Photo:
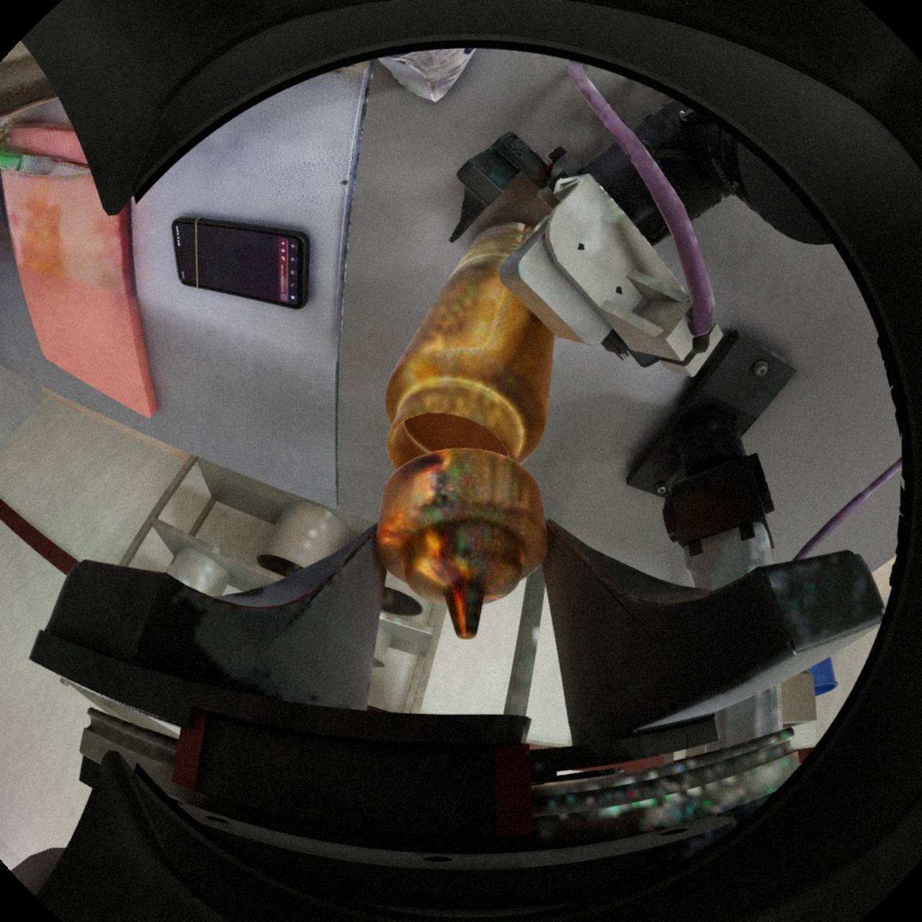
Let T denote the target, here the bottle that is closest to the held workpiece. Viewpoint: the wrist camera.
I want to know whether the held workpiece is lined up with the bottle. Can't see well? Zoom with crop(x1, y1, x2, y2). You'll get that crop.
crop(290, 300, 700, 710)
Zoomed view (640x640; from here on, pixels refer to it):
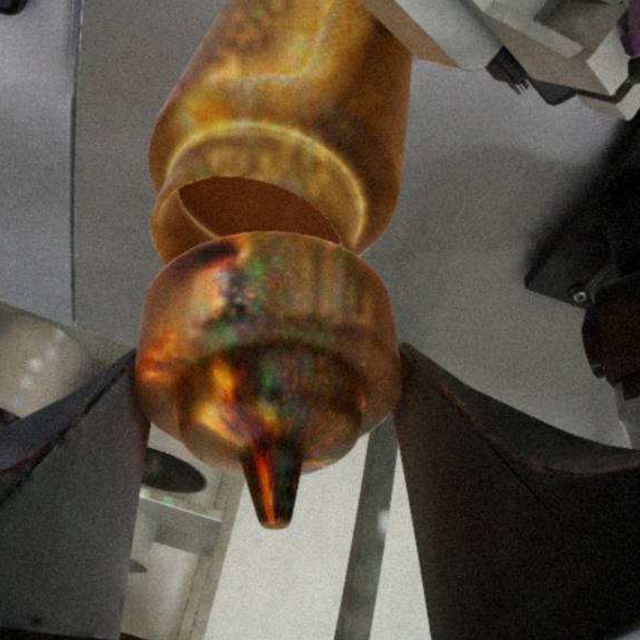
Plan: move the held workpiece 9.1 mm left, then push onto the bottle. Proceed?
Not yet. Swing the held workpiece's rear end 12° left and 6° to the far side, pivoting on its leading end. Then make that move, and push it straight on.
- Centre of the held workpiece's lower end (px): (266, 322)
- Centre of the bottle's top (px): (247, 252)
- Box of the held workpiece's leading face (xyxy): [142, 229, 391, 391]
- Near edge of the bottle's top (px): (266, 178)
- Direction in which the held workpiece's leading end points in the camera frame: [-0.02, -0.69, 0.72]
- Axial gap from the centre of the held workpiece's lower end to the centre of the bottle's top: 18.1 mm
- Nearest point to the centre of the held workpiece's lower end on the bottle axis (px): (229, 310)
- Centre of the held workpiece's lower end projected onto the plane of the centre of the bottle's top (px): (282, 264)
